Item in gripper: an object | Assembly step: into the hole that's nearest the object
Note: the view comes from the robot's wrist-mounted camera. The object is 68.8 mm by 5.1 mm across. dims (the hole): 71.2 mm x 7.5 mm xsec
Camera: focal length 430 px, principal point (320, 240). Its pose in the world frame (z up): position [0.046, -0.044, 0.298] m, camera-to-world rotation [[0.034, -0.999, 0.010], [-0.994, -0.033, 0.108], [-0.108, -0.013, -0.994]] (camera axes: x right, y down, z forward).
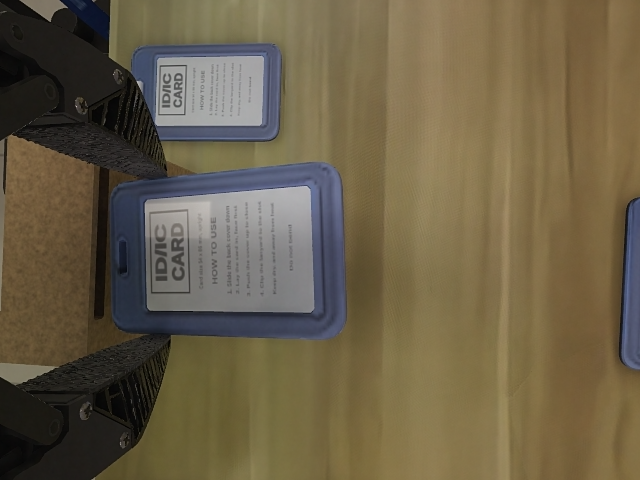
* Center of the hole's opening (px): (101, 242)
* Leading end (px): (113, 257)
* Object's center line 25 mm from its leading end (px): (158, 255)
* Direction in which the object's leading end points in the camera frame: [-0.95, 0.04, 0.31]
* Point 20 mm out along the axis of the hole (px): (142, 244)
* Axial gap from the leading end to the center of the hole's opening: 5.8 mm
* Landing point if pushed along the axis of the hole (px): (101, 257)
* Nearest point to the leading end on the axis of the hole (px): (113, 243)

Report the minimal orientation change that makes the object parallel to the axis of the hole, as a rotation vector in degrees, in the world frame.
[12, 0, -4]

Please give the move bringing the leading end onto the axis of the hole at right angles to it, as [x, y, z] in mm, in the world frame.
[6.7, 0.0, 0.2]

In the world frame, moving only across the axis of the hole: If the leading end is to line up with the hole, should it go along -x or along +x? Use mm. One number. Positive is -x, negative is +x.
-6.7

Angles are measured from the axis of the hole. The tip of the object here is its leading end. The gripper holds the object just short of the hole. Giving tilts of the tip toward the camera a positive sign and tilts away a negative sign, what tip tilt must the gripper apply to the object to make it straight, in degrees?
+12°

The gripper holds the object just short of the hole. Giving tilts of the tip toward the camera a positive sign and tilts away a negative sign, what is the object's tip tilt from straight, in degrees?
-12°

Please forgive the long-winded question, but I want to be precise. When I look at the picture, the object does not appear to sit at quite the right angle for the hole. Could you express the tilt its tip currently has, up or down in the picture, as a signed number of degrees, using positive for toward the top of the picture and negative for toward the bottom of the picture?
-4°

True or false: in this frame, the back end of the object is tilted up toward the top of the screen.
True

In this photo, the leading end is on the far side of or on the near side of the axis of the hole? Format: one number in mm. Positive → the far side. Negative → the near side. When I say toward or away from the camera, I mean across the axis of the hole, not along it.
0.4

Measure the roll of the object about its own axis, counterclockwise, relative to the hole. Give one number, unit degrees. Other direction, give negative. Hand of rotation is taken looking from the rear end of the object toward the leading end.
0
